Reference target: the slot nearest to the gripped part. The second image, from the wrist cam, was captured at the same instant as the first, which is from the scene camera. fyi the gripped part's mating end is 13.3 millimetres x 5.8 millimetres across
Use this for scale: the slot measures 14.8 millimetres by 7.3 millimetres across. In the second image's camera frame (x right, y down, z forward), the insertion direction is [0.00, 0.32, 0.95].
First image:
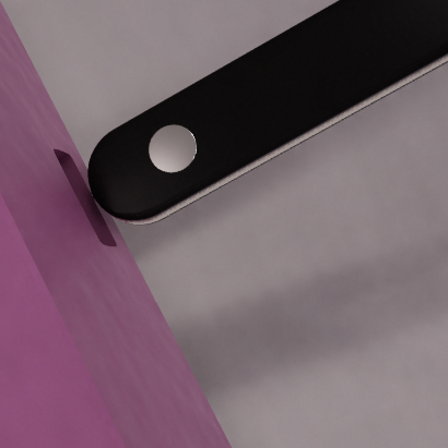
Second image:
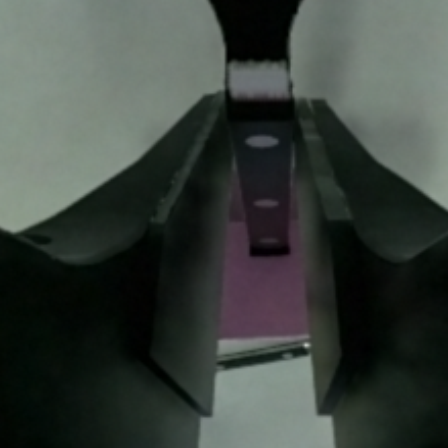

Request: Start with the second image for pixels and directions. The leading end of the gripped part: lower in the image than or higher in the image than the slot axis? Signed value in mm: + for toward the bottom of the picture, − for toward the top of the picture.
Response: -1.7
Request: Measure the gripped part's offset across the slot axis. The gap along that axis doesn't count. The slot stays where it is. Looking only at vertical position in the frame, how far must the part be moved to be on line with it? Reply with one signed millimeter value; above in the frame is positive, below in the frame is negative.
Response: -1.7 mm
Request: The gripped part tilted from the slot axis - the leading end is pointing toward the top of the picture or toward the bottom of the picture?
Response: down
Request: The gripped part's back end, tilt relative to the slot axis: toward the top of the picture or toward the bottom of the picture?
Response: up
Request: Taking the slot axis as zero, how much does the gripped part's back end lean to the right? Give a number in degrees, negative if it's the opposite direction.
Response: 0
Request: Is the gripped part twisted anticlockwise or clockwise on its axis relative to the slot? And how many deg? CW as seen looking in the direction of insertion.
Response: clockwise, 2°
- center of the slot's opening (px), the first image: [85, 197]
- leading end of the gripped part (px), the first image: [96, 198]
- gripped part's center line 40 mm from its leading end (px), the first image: [368, 45]
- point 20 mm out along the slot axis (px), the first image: [215, 120]
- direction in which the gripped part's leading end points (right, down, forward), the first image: [-0.85, 0.48, 0.23]
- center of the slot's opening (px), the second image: [268, 245]
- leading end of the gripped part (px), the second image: [269, 240]
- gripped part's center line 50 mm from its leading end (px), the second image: [267, 201]
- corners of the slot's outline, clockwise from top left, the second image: [246, 236], [289, 234], [290, 255], [246, 257]
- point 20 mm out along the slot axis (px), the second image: [267, 236]
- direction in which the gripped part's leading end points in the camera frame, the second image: [-0.01, 0.38, 0.92]
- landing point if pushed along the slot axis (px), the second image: [269, 240]
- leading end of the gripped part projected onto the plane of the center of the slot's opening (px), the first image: [90, 201]
